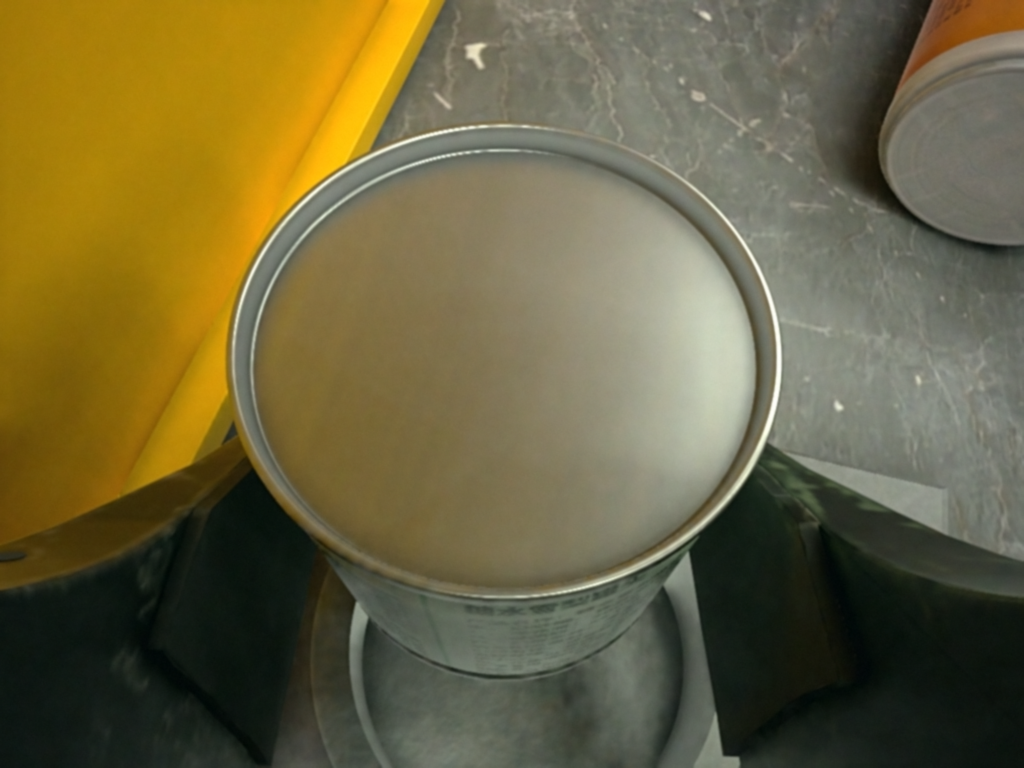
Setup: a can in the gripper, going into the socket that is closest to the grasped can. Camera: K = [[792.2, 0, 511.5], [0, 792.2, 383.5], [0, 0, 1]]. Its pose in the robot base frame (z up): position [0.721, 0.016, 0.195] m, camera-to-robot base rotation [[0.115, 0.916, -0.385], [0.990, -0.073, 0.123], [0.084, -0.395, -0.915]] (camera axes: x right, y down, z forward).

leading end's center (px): (504, 501)
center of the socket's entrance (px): (538, 640)
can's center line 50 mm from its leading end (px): (505, 380)
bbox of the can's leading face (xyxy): [333, 354, 675, 680]
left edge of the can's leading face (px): (334, 501)
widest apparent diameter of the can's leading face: 342 px
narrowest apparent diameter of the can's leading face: 325 px
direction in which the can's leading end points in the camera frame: [-0.01, 0.47, 0.88]

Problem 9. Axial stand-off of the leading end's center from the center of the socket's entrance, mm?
Can't tell exactly when looking along the axis: probably 0 to 15 mm. A look from the side would help.
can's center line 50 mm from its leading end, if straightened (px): (532, 405)
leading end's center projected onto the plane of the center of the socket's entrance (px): (502, 509)

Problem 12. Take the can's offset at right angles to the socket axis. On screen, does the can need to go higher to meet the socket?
No

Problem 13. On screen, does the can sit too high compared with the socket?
Yes

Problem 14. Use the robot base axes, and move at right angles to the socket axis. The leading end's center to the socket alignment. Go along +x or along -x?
+x

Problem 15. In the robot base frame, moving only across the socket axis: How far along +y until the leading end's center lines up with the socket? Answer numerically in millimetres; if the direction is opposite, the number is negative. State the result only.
4.1

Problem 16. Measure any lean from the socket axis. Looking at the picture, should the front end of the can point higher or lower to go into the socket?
higher

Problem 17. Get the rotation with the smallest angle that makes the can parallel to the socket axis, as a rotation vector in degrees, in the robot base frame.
[-4, 5, 0]

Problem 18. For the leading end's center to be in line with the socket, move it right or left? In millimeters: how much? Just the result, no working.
right, 7.1 mm

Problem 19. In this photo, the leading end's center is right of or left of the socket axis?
left

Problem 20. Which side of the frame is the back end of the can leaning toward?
Left

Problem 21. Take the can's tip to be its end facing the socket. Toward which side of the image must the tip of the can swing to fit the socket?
Left

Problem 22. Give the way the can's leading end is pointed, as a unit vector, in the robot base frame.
[0.09, 0.07, -0.99]
